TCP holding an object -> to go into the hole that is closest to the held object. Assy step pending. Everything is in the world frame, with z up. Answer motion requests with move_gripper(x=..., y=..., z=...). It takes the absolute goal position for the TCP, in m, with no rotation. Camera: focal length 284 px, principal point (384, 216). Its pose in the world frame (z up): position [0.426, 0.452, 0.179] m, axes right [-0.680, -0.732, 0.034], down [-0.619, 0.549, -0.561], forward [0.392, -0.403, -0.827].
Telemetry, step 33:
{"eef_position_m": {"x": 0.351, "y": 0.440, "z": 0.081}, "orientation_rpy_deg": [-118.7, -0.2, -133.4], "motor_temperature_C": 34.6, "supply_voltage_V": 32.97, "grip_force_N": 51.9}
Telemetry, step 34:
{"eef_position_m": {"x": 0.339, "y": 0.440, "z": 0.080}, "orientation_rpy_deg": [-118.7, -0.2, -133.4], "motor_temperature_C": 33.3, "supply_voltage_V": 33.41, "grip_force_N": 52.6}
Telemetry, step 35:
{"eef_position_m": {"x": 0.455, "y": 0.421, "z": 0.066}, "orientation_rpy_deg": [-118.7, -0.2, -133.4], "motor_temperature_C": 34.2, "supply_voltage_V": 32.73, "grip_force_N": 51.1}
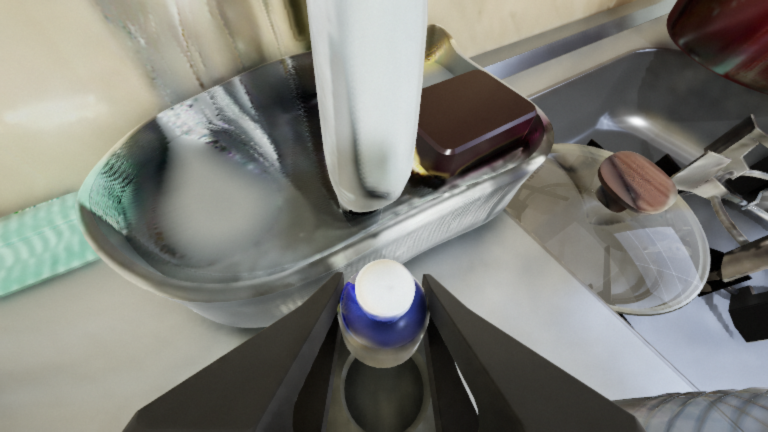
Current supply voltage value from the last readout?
32.73 V
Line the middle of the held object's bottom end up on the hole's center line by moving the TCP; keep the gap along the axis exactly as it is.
move_gripper(x=0.439, y=0.433, z=0.066)
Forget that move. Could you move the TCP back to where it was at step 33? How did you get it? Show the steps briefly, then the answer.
Now at {"x": 0.455, "y": 0.421, "z": 0.066}
Move by {"x": -0.104, "y": 0.019, "z": 0.015}
x: 0.455 - 0.104 = 0.351
y: 0.421 + 0.019 = 0.440
z: 0.066 + 0.015 = 0.081
Answer: move_gripper(x=0.351, y=0.440, z=0.081)
